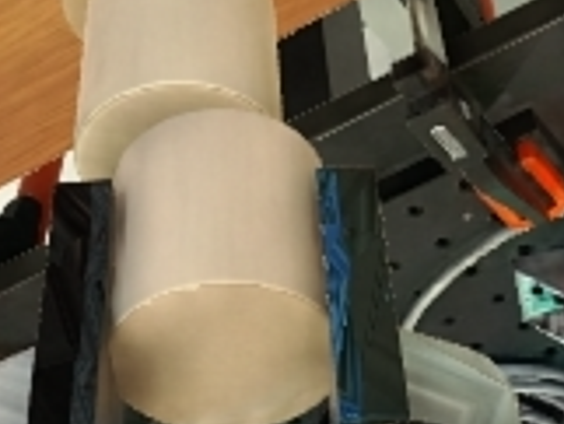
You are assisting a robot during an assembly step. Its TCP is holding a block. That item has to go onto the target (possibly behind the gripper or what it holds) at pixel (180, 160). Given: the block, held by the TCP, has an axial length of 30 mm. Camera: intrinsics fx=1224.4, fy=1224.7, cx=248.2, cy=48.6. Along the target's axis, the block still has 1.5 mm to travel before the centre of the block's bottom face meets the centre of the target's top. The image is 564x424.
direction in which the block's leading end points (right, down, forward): [-0.03, -0.63, 0.78]
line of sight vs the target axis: 47 degrees
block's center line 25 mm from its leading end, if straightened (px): (223, 340)
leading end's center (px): (219, 184)
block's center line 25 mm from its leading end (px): (222, 332)
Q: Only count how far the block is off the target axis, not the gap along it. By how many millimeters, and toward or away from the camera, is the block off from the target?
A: 3.3 mm away from the camera.
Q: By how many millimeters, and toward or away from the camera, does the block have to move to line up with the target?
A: 3.3 mm toward the camera.
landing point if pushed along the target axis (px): (219, 176)
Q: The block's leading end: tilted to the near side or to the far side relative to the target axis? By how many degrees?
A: far side, 3 degrees
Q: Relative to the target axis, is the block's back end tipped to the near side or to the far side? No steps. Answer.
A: near side
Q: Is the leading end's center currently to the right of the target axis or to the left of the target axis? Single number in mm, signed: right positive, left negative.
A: 5.4
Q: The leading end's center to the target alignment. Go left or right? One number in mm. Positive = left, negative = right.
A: 5.4
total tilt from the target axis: 3 degrees
